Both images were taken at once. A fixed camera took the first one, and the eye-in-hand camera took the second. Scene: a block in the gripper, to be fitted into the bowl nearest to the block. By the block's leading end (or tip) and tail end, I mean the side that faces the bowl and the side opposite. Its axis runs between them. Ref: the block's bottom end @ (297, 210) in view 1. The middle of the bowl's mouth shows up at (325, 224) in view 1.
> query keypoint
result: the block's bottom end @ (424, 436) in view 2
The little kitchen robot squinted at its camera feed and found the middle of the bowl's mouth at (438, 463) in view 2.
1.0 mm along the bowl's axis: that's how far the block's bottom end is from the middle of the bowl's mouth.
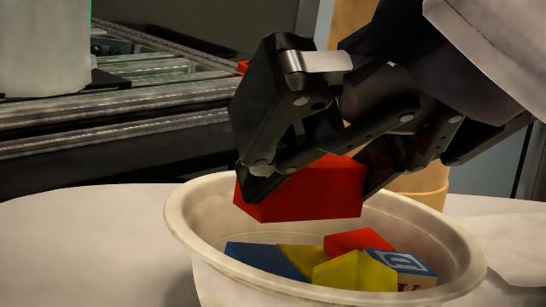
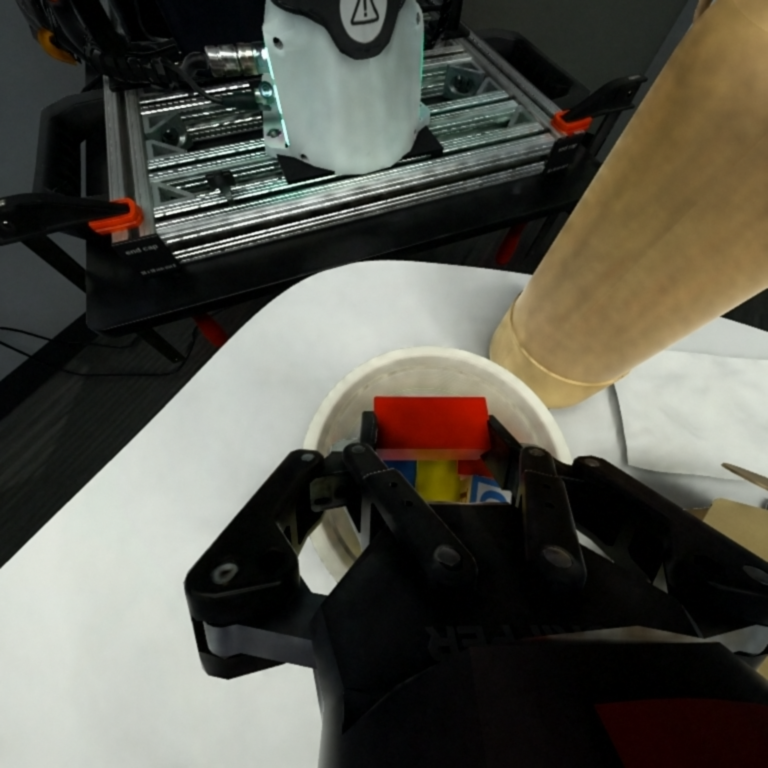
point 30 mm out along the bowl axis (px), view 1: (336, 165)
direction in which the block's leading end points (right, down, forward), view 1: [-0.15, 0.95, 0.25]
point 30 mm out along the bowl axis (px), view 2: (449, 452)
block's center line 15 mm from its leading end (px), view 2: (428, 428)
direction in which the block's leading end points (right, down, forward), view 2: [-0.04, 0.44, 0.90]
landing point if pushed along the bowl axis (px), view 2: (423, 436)
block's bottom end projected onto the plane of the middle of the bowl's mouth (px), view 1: (296, 212)

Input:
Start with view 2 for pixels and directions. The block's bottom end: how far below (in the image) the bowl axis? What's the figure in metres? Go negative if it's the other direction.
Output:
-0.0154

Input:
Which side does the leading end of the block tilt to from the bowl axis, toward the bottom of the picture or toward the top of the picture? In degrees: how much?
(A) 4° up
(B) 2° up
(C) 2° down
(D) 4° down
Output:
C

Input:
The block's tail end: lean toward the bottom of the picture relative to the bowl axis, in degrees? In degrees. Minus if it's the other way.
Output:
-2
